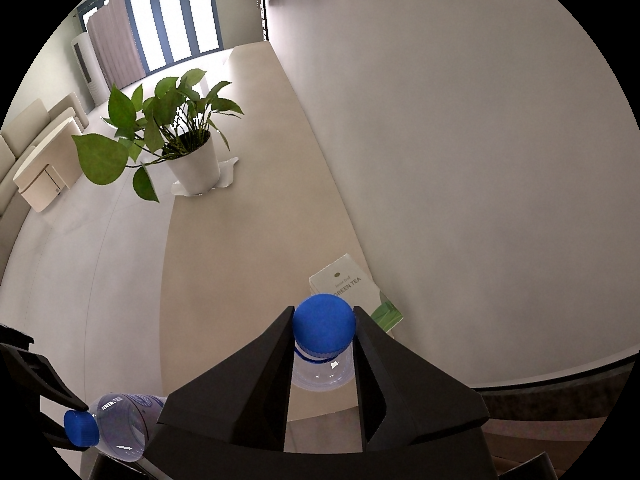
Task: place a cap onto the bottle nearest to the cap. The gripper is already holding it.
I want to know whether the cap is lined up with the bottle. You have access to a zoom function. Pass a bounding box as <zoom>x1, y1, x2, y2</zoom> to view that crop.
<zoom>250, 280, 370, 400</zoom>
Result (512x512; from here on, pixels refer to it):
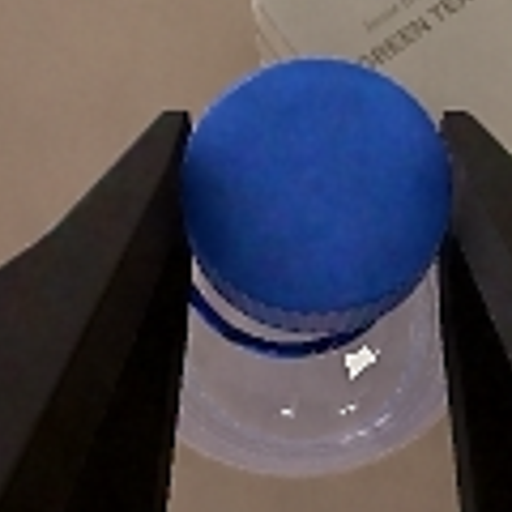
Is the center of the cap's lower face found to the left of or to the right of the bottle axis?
Right
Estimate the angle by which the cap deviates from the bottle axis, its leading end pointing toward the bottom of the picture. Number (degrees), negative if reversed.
3
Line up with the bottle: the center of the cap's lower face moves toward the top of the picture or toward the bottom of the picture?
Down
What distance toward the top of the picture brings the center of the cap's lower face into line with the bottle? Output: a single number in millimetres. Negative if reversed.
-1.7
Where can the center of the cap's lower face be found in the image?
[314, 209]
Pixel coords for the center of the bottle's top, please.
[289, 230]
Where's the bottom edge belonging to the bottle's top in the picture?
[288, 337]
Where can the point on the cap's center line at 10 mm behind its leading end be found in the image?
[316, 185]
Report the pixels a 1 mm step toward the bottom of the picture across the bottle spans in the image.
8.2
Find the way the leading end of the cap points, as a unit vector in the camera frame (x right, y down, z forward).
[0.00, 0.59, 0.80]
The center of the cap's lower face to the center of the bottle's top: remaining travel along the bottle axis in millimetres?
Hard to tell when looking along the axis: probably 0 to 9 mm. A side view would settle it.
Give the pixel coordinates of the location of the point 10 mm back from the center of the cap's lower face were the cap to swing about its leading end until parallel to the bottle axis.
[315, 191]
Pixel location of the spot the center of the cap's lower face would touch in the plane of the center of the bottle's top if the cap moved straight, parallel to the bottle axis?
[314, 215]
